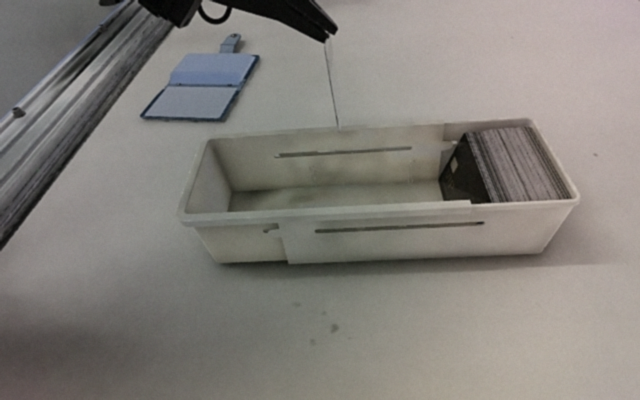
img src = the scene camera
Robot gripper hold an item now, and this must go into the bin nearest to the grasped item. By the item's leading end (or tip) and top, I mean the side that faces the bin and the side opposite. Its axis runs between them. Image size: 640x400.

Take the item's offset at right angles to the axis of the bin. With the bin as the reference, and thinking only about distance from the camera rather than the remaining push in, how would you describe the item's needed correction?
Closer to the camera
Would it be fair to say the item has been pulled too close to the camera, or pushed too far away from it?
pushed
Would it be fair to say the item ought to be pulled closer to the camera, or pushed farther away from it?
pulled
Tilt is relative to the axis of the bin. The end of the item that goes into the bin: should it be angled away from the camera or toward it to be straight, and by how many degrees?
Away from the camera, 16°
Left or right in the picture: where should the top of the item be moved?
Right
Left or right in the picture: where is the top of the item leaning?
Left
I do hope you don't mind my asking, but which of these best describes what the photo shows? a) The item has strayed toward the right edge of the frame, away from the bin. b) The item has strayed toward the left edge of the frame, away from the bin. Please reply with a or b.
b
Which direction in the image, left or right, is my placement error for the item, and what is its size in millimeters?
Left, 20.5 mm
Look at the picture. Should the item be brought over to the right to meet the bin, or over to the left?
right
